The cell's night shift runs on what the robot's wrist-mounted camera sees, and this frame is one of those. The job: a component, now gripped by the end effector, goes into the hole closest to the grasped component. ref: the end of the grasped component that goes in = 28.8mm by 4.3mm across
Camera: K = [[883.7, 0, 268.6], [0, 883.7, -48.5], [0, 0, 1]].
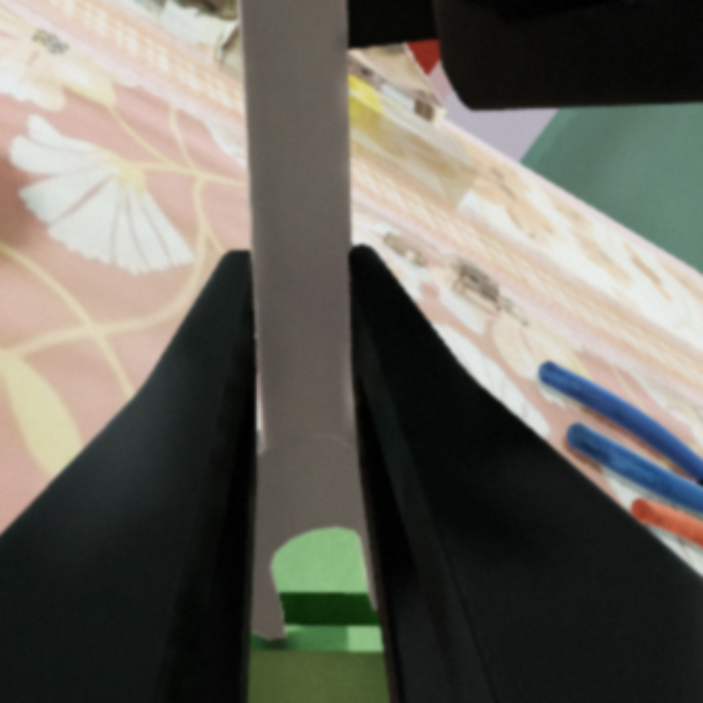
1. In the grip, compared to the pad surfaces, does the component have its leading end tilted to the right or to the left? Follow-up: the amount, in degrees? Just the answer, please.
Right, 1°
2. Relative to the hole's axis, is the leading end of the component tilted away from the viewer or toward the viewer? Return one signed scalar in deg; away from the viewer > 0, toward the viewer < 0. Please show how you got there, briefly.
If it were straight, the component would be seen about 45° from end-on
It's seen about 39° from end-on
Its rear end leans 45 - 39 = 6° toward the viewer, so its leading end points away from the viewer
Answer: 6
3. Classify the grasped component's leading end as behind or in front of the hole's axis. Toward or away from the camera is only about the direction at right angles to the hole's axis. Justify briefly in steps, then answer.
Leading end at (315, 616), hole at (382, 609)
Gap along the axis ≈ 2.2 mm
Pushed straight in, it lands at (315, 630)
Its miss has a component of 27.5 px toward the viewer
Scale that way ≈ 6.38 px/mm
Offset = 27.5 / 6.38 = 4.3 mm
Answer: In front
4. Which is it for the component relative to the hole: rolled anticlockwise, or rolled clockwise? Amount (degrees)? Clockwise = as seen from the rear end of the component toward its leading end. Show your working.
Across its leading end, its midline runs from (254, 628) to (374, 604)
Matched to the hole, that would run from (253, 618) to (376, 614)
So it's rolled about 10° anticlockwise
Answer: Anticlockwise, 10°
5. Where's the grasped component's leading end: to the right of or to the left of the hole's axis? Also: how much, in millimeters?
Left, 9.2 mm
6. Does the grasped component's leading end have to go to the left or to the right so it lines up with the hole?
Right
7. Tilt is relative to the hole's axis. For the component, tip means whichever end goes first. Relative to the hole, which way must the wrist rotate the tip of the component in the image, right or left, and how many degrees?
Left, 3 degrees
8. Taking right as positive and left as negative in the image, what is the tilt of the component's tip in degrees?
3°
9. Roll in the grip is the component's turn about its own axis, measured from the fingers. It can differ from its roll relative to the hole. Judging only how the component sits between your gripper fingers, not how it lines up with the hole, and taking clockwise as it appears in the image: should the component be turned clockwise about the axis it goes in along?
Yes
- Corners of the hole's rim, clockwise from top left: (276, 591), (483, 594), (492, 628), (276, 625)
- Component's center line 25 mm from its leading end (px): (307, 465)
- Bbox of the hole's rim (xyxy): [276, 591, 492, 628]
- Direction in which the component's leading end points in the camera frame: [0.05, 0.97, 0.24]
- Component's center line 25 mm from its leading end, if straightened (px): (317, 452)
